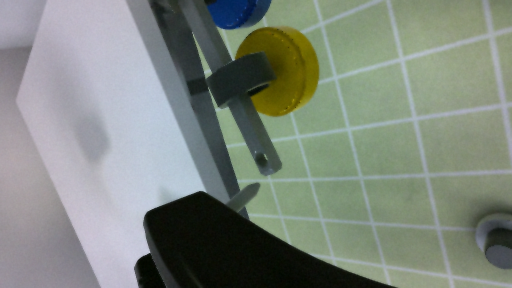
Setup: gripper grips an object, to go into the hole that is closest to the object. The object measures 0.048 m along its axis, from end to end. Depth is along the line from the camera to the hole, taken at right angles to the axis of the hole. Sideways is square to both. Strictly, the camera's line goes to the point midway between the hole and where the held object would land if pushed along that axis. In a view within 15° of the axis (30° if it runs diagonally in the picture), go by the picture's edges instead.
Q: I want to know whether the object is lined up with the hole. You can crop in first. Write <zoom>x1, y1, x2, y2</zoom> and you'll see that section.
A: <zoom>200, 140, 330, 270</zoom>
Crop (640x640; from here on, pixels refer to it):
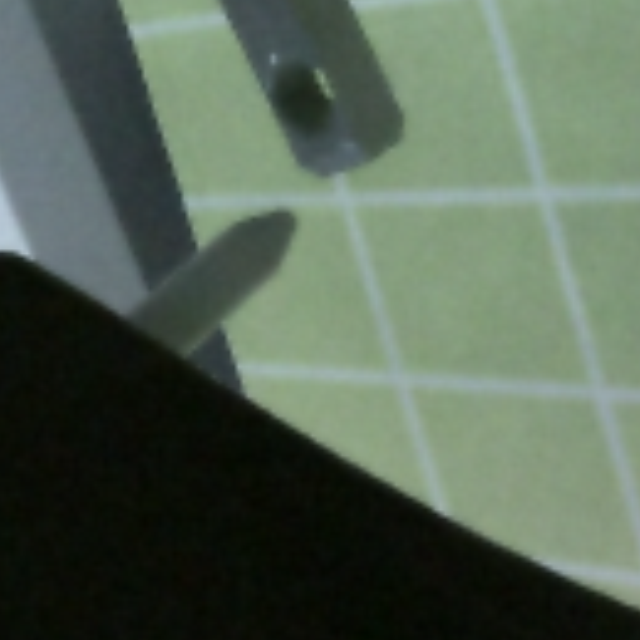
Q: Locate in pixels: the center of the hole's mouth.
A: [301, 97]
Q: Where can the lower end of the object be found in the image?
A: [288, 218]
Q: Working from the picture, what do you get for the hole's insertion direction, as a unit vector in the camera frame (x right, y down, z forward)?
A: [0.63, -0.32, 0.71]
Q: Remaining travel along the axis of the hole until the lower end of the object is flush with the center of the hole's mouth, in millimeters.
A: 14.1 mm
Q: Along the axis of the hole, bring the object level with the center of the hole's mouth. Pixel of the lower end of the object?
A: [387, 153]
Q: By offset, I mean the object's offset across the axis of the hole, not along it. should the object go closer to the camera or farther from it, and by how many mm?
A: farther from the camera, 5.7 mm
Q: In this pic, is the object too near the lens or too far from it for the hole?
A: Too near
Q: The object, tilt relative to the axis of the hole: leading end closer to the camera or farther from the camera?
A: farther
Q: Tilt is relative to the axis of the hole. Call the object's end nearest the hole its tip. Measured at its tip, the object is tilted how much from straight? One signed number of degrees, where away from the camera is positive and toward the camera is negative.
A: +3°
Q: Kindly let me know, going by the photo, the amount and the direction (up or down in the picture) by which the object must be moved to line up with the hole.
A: Up, 8.4 mm
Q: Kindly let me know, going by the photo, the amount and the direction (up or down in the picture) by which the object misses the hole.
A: Down, 8.4 mm
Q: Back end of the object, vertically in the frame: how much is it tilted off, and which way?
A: 6°, down
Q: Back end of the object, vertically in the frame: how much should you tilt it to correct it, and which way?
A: 6°, up
